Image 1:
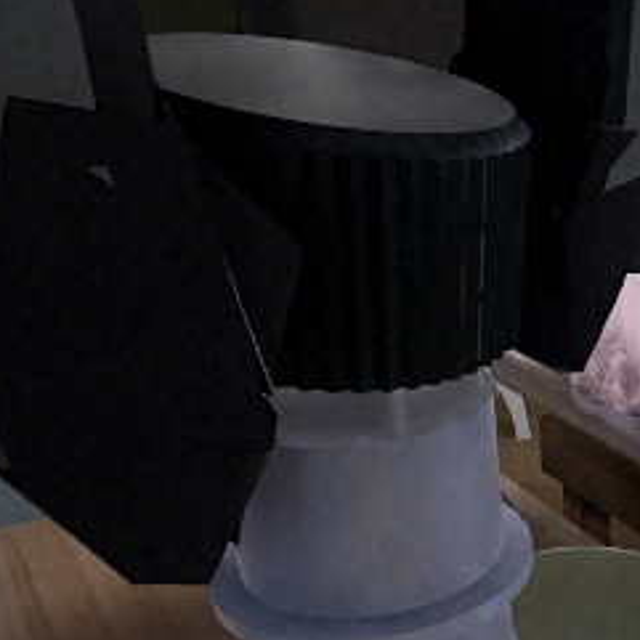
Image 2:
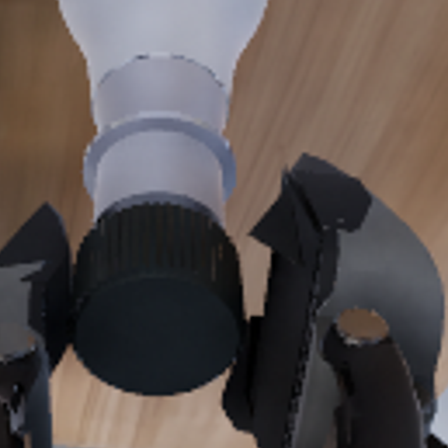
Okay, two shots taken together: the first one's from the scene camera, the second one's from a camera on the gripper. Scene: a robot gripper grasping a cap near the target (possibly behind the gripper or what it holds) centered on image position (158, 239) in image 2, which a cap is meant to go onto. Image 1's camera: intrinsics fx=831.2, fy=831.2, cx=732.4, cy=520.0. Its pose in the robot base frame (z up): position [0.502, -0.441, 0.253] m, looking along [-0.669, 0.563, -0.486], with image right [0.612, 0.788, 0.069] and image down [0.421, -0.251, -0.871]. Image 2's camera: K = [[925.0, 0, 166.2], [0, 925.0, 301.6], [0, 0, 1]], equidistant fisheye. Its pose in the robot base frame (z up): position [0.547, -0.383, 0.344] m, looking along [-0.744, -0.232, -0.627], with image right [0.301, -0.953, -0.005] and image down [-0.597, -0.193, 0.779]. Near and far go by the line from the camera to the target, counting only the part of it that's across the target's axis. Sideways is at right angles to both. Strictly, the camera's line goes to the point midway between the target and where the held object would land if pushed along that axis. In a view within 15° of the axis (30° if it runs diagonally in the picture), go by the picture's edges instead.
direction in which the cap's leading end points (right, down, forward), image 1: [-0.21, 0.80, 0.56]
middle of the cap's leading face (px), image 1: x=343, y=311
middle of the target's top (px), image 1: x=354, y=392
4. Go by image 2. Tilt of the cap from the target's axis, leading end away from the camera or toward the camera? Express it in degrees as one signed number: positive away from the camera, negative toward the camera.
10.0
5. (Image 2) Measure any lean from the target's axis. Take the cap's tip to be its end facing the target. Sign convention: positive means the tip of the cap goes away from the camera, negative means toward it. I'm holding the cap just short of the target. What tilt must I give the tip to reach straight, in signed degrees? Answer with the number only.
-10.0
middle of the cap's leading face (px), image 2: x=157, y=269
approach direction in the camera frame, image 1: [-0.07, 0.87, 0.49]
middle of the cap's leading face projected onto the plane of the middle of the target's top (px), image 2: x=157, y=238
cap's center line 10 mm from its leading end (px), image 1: x=337, y=201
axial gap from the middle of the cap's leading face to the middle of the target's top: 8 mm
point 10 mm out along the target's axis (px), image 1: x=337, y=288
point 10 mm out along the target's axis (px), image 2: x=158, y=278
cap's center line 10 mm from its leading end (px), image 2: x=157, y=304
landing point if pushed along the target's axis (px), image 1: x=356, y=392
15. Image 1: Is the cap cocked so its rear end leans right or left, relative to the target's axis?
right
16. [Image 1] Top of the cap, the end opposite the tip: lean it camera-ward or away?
Away
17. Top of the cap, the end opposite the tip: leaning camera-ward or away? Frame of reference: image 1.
Camera-ward
